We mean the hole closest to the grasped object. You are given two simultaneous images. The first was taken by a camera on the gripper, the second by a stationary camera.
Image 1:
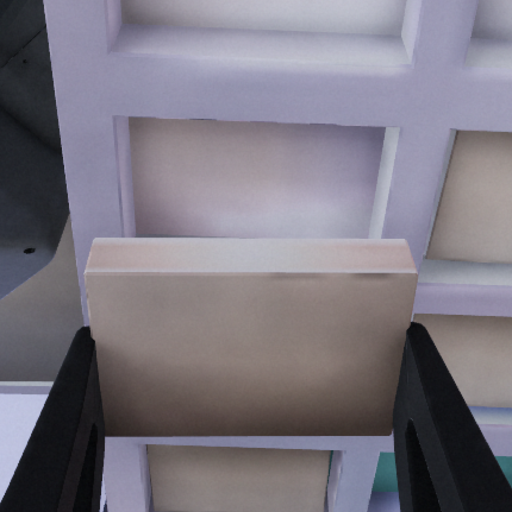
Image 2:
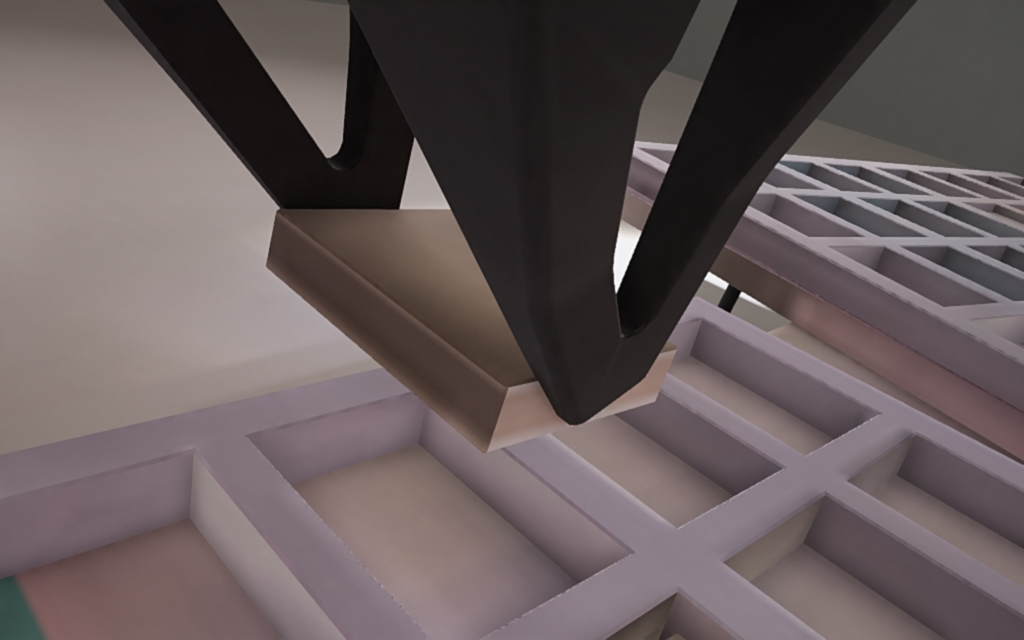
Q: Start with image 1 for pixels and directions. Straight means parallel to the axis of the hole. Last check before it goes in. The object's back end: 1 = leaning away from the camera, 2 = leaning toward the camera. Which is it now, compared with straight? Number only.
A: 2
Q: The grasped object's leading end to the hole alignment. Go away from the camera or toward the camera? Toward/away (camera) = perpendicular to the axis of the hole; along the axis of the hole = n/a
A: Toward
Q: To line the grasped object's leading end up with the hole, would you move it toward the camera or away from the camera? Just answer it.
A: Toward
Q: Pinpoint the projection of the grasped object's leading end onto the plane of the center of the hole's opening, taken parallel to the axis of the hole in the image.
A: [252, 214]
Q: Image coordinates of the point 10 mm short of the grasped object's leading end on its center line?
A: [250, 362]
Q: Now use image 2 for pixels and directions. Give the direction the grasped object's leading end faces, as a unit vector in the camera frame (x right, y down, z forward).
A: [-0.29, 0.88, 0.38]
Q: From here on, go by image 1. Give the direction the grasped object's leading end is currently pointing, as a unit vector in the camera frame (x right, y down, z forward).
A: [-0.02, -0.51, 0.86]
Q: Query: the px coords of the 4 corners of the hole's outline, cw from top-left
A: [113, 116], [402, 127], [374, 282], [126, 272]
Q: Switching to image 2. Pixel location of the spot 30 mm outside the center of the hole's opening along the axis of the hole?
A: [469, 341]
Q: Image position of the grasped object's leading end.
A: [457, 334]
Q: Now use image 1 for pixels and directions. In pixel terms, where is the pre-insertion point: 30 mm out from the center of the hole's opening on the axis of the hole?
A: [251, 306]
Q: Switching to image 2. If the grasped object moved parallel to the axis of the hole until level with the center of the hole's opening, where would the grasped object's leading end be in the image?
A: [423, 497]
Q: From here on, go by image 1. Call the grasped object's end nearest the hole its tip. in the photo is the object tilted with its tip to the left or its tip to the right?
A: left
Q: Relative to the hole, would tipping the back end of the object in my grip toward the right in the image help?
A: No
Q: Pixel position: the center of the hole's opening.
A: [254, 205]
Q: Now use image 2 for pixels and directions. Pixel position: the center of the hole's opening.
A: [436, 493]
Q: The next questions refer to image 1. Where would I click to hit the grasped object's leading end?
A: [249, 322]
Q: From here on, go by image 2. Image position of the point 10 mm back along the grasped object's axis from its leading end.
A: [475, 276]
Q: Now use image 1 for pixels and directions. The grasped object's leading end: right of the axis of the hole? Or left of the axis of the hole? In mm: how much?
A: Left, 0.4 mm
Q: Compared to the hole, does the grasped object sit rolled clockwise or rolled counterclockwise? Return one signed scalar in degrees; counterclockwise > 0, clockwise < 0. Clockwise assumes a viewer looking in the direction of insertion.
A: 1
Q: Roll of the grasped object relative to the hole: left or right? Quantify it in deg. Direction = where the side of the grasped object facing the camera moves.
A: Left, 1 degree
